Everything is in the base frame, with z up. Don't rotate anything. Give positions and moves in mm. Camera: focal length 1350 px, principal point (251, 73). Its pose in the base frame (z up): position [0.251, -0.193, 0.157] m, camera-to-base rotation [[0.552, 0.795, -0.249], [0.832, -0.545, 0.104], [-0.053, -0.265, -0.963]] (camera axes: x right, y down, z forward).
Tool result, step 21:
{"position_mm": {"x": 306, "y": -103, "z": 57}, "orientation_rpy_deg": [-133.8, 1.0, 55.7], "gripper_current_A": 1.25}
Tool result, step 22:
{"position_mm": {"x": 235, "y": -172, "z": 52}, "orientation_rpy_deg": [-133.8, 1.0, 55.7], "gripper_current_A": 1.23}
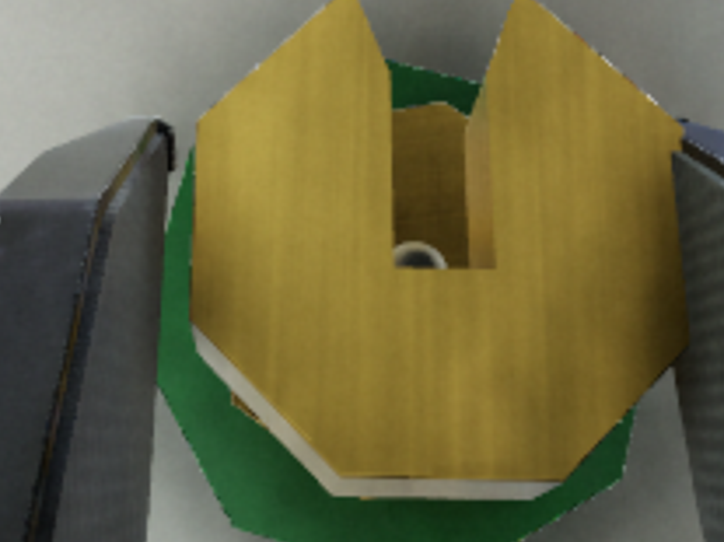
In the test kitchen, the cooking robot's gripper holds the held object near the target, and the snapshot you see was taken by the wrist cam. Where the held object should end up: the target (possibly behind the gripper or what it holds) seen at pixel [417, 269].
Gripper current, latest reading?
1.23 A
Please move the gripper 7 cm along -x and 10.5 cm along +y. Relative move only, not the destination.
{"x": -70, "y": 105, "z": 0}
